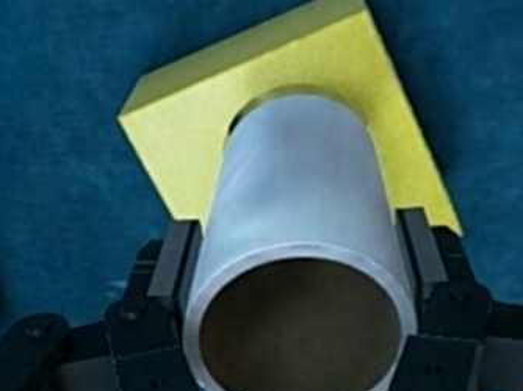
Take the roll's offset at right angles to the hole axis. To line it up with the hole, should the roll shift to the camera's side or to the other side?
the other side
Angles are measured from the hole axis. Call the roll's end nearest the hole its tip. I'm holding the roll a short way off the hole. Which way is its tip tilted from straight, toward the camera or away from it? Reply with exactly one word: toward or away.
away
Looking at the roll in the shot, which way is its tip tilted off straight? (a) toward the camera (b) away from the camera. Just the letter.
b
